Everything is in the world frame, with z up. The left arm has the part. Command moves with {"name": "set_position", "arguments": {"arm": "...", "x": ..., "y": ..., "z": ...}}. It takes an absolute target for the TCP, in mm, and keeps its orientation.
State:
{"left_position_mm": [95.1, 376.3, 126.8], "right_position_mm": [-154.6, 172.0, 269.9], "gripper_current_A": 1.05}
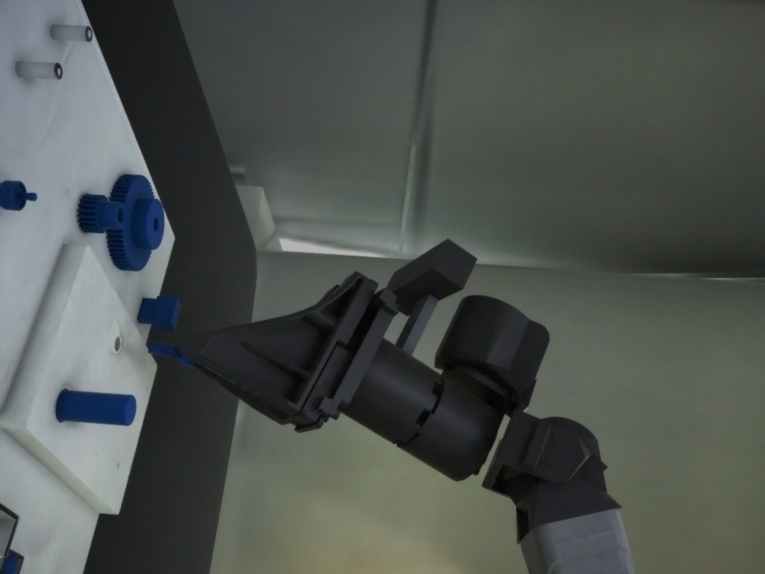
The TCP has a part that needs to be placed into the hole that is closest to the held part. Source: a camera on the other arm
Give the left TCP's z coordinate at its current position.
126.8
